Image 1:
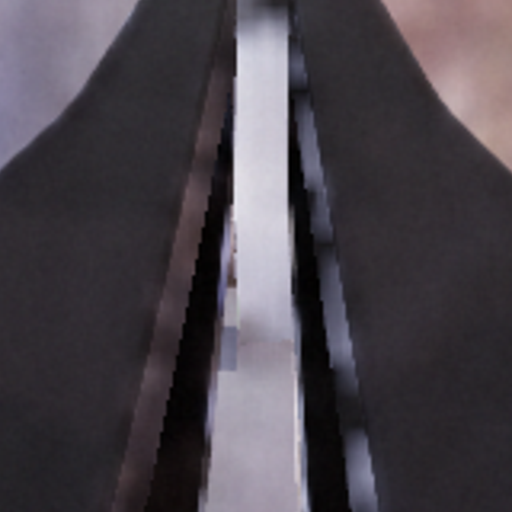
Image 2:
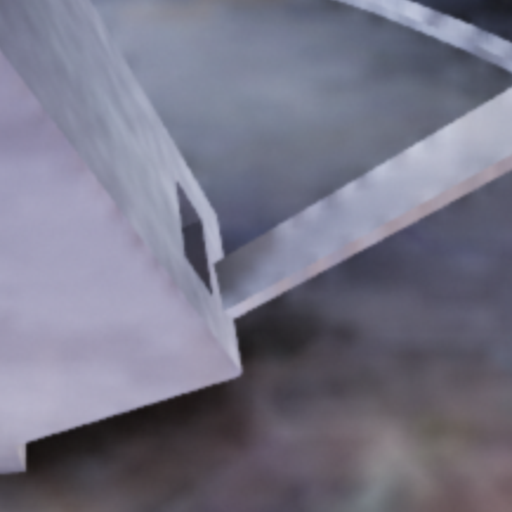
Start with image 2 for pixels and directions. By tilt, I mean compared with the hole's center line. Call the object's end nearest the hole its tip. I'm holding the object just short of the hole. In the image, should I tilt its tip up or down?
Up
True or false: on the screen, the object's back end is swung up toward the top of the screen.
True
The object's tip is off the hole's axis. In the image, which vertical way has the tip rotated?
Down
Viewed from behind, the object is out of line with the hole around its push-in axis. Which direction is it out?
Counterclockwise
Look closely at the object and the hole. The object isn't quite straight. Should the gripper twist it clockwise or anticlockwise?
clockwise
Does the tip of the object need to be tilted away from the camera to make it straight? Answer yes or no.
no
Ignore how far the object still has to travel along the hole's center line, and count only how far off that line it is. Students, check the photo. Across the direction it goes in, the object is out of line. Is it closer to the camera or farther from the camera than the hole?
Closer
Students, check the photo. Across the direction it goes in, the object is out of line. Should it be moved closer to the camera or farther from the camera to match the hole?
Farther
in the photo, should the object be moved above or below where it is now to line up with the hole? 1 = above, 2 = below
1
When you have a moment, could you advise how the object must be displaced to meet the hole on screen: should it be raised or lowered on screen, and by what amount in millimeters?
Raised, 6.5 mm
